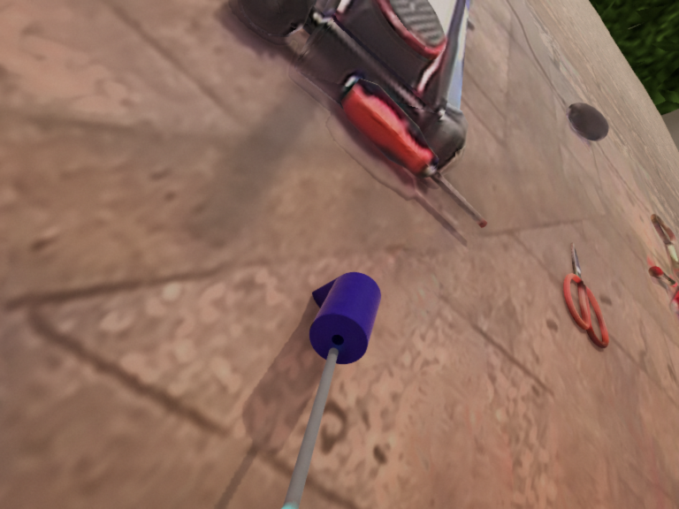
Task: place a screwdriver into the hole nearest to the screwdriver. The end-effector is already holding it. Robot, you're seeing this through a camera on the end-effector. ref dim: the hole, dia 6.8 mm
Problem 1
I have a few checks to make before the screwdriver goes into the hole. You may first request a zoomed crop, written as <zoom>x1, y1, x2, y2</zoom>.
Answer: <zoom>270, 310, 370, 410</zoom>
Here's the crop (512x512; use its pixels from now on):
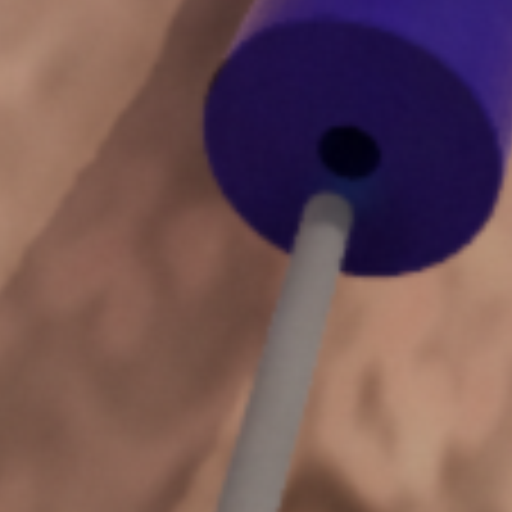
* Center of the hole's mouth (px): (349, 152)
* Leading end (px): (328, 213)
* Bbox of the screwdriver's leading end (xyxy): [305, 192, 352, 234]
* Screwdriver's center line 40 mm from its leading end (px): (261, 458)
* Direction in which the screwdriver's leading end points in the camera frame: [0.14, -0.31, 0.94]
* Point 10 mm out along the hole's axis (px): (326, 209)
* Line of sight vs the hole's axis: 38°
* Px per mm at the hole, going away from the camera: 7.5
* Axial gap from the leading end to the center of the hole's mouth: 2.8 mm
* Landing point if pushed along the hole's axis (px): (335, 197)
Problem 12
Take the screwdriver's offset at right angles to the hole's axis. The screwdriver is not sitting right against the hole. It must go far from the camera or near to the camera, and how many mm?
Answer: Near to the camera, by 6.3 mm.
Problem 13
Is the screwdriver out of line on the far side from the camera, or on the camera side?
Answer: On the far side from the camera, 6.3 mm.
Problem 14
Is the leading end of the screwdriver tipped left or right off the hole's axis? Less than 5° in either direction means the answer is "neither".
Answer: neither
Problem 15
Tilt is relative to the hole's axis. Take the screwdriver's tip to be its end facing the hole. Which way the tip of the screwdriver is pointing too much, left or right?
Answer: It points too much to the left.
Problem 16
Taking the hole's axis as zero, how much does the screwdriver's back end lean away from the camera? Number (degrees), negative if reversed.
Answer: -6
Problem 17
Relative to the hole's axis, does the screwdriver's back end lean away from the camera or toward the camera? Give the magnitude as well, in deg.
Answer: Toward, 6°
